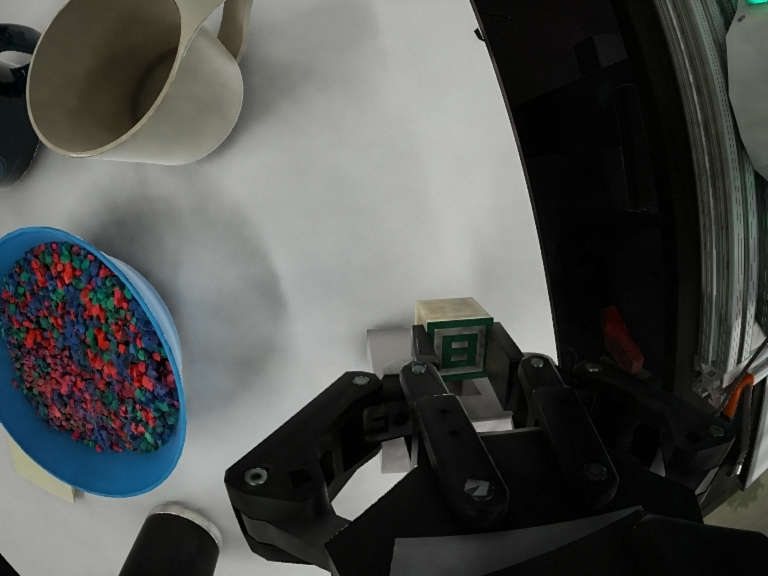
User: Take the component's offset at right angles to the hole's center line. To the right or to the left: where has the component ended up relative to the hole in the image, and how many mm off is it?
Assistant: To the right, 3 mm
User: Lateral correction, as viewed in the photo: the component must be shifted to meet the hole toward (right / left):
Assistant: Left
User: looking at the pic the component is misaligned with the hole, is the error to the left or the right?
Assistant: to the right
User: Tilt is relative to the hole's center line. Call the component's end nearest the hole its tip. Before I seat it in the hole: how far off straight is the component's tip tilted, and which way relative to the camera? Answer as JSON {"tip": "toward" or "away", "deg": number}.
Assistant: {"tip": "away", "deg": 4}
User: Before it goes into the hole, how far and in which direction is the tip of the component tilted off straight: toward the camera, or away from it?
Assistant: 4° away from the camera
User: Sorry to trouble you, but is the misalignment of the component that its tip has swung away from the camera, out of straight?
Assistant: Yes
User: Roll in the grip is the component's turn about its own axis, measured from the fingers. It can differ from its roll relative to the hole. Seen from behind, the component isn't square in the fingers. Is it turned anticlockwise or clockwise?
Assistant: anticlockwise
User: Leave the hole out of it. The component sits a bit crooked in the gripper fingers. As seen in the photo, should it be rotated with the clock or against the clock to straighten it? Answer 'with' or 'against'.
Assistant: with
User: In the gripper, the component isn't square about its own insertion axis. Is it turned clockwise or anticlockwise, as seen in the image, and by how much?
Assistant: anticlockwise, 6°
